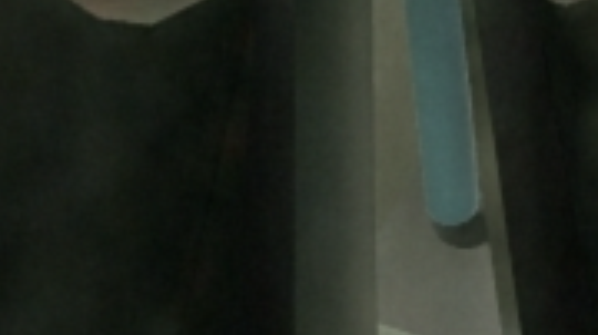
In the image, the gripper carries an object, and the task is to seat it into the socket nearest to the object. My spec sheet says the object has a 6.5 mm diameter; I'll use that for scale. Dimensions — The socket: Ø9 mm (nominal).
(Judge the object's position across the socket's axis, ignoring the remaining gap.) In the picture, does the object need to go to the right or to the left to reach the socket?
It needs to go to the right.
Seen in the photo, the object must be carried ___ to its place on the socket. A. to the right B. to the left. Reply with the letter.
A
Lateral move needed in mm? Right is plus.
1.7 mm
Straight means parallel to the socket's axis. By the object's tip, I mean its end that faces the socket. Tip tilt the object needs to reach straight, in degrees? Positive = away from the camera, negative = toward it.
-4.2°
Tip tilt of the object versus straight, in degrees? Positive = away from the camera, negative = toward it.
+4.2°
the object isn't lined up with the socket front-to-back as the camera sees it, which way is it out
forward, toward the camera
